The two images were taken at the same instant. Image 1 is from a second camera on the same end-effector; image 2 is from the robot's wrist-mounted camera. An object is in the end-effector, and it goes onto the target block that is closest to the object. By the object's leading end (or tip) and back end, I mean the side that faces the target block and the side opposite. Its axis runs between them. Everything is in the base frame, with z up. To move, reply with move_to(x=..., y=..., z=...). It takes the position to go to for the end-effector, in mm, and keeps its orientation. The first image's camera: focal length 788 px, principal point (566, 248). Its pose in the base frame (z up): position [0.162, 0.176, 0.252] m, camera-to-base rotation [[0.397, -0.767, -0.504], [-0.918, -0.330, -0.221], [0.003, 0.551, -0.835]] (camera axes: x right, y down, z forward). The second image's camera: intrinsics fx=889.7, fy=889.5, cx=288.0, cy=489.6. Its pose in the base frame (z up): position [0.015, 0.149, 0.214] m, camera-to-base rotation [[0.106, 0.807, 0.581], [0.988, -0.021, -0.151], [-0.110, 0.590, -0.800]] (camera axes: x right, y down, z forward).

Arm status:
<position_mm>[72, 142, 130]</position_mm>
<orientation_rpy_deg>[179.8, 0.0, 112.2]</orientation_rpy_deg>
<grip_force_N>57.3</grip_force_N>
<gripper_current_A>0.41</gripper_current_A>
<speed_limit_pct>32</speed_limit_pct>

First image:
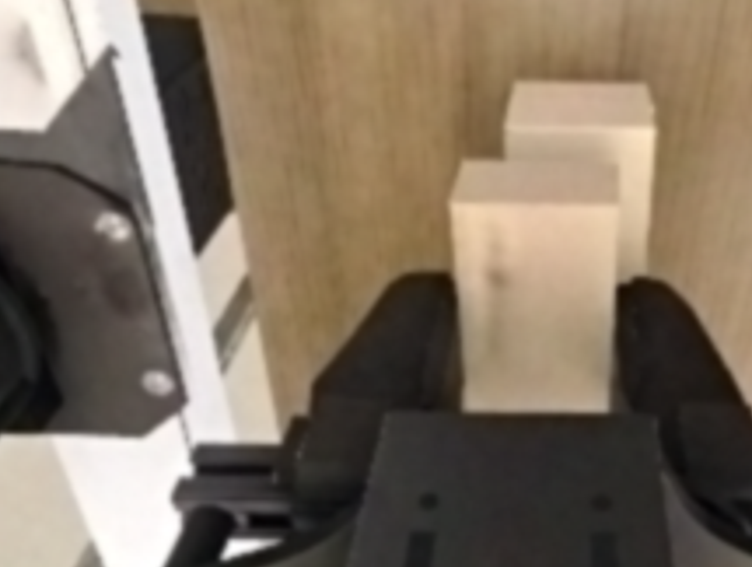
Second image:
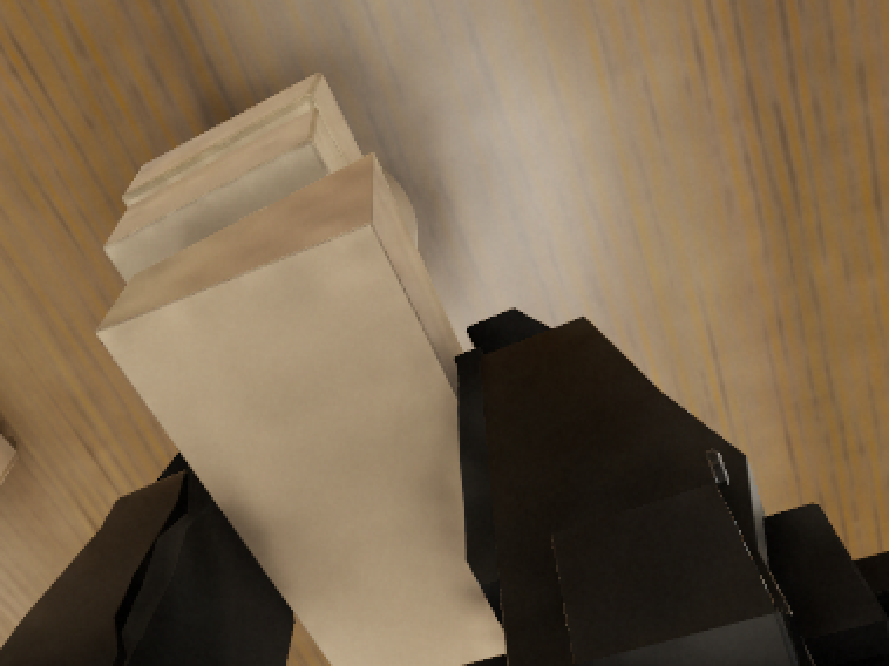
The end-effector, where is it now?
[72, 142, 130]

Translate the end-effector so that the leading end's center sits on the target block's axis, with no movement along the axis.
move_to(x=74, y=134, z=130)
